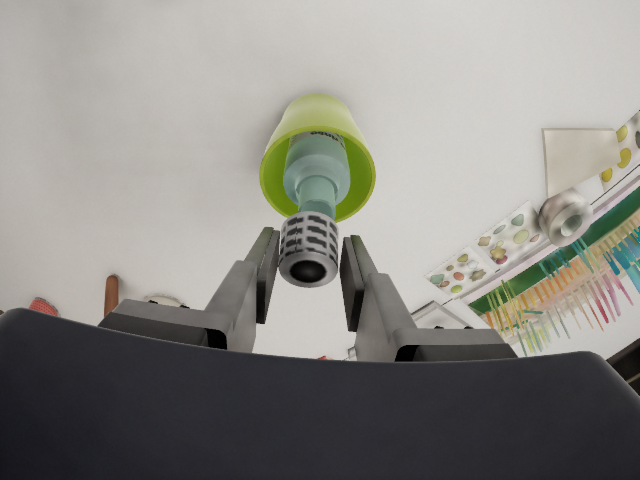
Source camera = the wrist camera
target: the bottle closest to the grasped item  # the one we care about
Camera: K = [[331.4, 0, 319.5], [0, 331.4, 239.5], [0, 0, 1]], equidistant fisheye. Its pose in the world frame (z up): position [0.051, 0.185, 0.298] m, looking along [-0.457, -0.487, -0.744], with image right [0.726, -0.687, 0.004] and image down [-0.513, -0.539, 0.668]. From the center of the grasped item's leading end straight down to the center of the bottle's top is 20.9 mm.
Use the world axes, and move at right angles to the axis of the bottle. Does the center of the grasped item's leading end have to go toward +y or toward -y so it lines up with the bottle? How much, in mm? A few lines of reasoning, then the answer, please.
Move to the right ≈ 3.4 mm, along [0.71, -0.71, 0.00]
Move further from the camera ≈ 4.9 mm, along [-0.71, -0.71, 0.00]
y: 3.4 × -0.71 + 4.9 × -0.71 = -5.9 mm
Final answer: -y, 5.9 mm

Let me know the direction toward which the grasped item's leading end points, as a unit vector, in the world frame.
[0.07, 0.04, -1.00]

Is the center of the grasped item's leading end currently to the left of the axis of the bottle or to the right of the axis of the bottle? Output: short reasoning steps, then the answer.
Leading end at [309, 233], bottle at [317, 214]
Gap along the axis ≈ 20.9 mm
Pushed straight on, it lands at [310, 206]
Its miss has a component of 6.4 px to the left
Scale that way ≈ 1.91 px/mm
Offset = 6.4 / 1.91 = 3.4 mm
Final answer: left

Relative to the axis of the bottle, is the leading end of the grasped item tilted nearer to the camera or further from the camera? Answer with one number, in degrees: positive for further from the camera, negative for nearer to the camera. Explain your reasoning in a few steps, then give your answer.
If it were straight, the grasped item would be seen about 41° from end-on
It's seen about 45° from end-on
Its back end leans 45 - 41 = 4° further from the camera, so its leading end points nearer to the camera
Final answer: -4

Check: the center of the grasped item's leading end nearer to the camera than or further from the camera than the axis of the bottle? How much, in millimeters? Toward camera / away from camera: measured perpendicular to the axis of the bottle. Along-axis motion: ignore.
nearer, 4.9 mm

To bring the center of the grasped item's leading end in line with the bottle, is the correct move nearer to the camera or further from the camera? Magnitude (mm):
further, 4.9 mm

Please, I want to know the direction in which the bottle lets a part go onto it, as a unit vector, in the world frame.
[0.00, 0.00, -1.00]

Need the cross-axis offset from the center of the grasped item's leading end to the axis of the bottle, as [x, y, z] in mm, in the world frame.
[-1.1, -5.9, 0.0]

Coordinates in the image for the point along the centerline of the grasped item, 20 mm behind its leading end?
[308, 266]

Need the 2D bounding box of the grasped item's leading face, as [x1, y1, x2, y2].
[280, 211, 338, 252]

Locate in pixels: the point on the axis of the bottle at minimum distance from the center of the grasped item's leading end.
[316, 240]
